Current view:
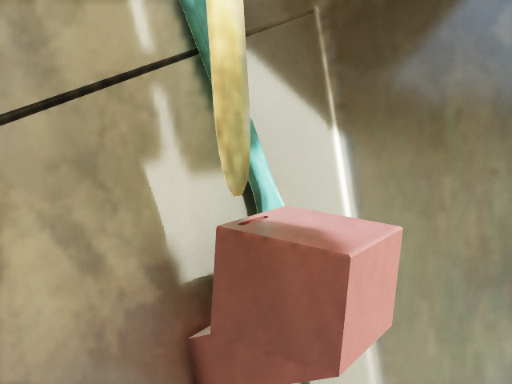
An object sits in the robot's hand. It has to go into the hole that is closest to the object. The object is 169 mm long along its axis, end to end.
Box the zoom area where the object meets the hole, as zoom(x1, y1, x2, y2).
zoom(80, 20, 390, 330)
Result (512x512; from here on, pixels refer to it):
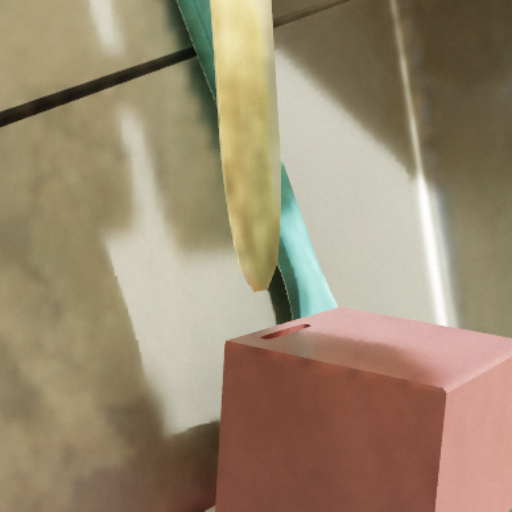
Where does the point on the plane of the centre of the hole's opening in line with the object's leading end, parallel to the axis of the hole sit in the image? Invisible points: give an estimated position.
(257, 336)
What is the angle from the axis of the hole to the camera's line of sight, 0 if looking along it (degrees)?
77 degrees
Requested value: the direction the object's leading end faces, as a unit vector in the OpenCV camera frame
[0.05, 1.00, 0.05]
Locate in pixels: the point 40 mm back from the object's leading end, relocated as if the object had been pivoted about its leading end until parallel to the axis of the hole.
(275, 51)
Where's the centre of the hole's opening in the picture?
(286, 331)
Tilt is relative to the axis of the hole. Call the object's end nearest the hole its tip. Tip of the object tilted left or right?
Right
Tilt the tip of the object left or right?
Left
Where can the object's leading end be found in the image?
(260, 291)
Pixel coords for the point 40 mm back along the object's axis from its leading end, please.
(247, 54)
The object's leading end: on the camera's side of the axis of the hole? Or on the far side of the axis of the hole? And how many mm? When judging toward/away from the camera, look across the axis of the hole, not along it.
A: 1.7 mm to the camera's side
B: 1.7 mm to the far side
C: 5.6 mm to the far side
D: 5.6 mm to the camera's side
D
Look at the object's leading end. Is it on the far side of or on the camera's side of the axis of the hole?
camera's side
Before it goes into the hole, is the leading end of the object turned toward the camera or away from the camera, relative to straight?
toward
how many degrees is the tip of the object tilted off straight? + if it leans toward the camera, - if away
+8°
